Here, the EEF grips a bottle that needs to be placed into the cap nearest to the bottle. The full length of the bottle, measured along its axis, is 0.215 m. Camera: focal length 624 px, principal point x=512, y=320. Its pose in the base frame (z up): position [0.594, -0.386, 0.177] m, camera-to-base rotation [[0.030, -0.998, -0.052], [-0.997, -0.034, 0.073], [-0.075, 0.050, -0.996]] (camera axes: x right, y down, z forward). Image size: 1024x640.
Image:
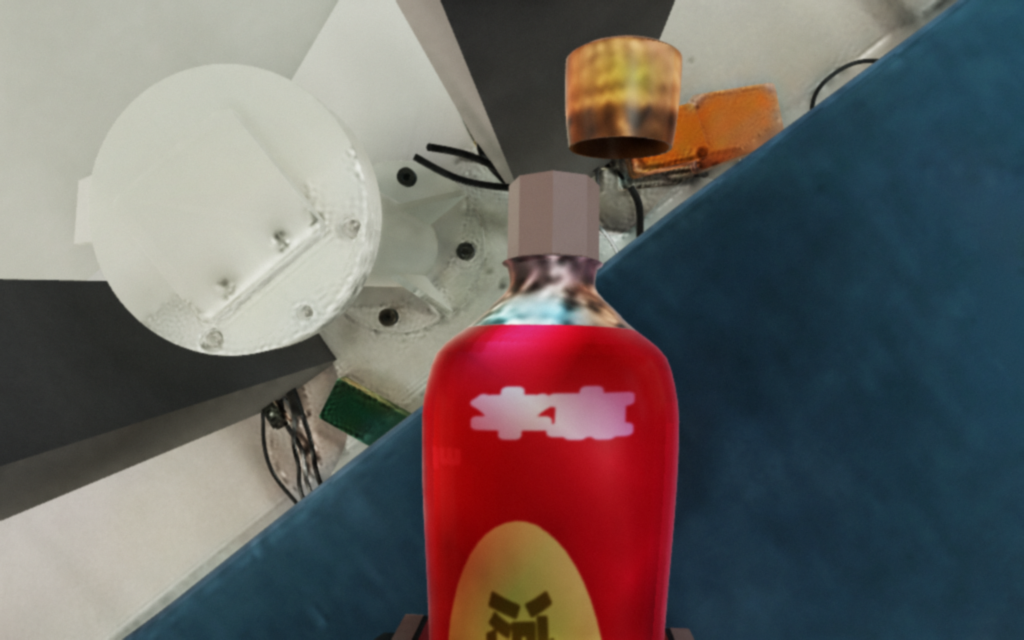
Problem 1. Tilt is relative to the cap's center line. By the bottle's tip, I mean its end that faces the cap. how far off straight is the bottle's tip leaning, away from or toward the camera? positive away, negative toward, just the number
+8°

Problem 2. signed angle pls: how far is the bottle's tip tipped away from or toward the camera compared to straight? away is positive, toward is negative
+8°

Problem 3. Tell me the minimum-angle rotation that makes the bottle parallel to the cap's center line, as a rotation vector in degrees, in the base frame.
[0, -8, -1]

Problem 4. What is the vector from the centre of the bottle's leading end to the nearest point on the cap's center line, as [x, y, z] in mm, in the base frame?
[0.0, -17.6, 1.4]

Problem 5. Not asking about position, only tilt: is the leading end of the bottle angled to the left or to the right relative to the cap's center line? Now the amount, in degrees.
1° left

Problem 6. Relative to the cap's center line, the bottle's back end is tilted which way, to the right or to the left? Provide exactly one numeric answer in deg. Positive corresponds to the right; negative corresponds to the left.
1

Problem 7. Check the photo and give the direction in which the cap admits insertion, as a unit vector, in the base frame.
[1.00, 0.00, 0.00]
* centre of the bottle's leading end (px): x=553, y=185
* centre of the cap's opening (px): x=620, y=148
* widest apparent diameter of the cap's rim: 98 px
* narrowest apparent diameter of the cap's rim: 22 px
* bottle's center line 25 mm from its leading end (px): x=552, y=274
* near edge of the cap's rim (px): x=623, y=136
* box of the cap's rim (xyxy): [572, 136, 669, 158]
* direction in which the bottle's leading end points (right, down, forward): [0.02, -0.99, 0.10]
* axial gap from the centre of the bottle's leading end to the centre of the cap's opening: 10.0 mm
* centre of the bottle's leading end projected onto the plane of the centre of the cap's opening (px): x=555, y=148
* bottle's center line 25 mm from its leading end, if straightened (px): x=550, y=276
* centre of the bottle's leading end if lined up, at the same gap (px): x=618, y=185
